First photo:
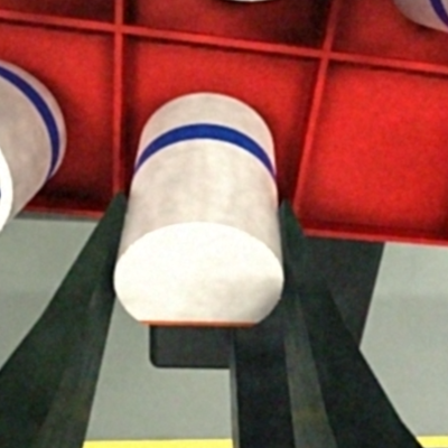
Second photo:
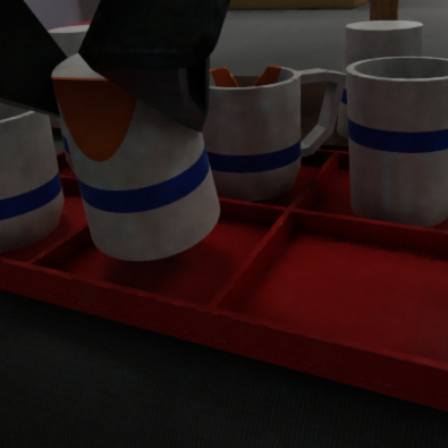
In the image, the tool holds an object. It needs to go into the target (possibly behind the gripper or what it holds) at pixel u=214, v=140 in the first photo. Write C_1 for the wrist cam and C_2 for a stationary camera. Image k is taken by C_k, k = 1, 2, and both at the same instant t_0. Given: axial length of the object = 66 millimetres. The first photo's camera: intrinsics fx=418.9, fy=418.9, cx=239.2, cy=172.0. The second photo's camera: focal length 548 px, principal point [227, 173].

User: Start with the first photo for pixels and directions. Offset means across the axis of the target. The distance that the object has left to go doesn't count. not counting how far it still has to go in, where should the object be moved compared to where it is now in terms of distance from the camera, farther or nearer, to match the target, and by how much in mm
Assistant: nearer, 3.0 mm
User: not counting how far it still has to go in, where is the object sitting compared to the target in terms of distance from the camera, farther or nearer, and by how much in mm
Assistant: farther, 3.0 mm
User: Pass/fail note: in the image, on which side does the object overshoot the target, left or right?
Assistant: Left
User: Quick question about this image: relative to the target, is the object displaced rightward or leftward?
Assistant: It's displaced leftward.
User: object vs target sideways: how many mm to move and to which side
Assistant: 2.5 mm, right
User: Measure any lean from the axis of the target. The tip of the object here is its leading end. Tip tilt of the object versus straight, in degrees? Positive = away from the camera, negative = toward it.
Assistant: -11.5°
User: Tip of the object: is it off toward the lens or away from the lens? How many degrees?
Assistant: Toward the lens, 11.5°
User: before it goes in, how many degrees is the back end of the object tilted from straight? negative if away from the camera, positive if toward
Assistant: -11.5°
